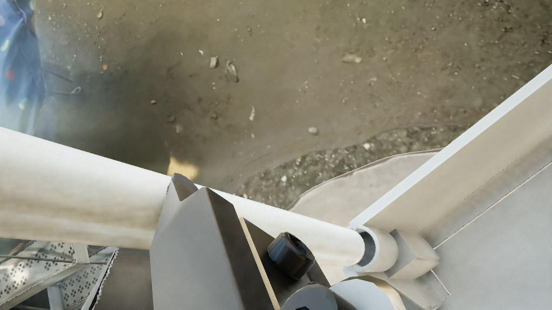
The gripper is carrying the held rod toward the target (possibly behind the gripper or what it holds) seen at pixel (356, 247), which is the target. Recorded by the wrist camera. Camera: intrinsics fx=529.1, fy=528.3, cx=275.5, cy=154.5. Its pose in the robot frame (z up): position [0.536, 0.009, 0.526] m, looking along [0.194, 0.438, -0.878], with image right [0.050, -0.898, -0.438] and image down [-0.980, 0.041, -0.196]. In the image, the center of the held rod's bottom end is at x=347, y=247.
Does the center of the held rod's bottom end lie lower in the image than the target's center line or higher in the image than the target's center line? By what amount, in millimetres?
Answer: lower, 0.4 mm
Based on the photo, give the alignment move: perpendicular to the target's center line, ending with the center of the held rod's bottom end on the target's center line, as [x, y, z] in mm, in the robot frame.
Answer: [0.2, -2.1, 0.0]
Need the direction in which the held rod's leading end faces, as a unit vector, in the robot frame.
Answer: [-0.02, 0.01, -1.00]
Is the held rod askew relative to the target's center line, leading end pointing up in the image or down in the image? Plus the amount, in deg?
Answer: down, 1°
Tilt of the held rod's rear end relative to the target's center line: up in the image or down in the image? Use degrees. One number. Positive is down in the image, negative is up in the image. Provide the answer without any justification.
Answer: -1
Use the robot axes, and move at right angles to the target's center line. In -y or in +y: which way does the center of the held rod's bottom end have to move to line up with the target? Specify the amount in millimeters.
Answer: -y, 2.1 mm
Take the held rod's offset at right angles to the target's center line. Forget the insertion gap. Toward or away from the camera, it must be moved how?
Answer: Toward the camera
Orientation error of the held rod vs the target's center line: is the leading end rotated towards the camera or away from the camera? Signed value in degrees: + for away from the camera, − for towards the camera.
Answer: 1
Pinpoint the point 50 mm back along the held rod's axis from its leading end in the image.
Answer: x=295, y=238
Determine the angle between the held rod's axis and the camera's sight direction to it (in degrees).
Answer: 18°
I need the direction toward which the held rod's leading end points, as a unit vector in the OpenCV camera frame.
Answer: [0.43, 0.21, 0.88]
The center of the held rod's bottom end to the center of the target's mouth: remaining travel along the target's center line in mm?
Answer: 5.0 mm
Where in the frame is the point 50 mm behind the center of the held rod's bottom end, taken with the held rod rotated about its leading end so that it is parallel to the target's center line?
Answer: x=293, y=240
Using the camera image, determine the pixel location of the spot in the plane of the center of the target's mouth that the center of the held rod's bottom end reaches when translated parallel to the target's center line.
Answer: x=351, y=248
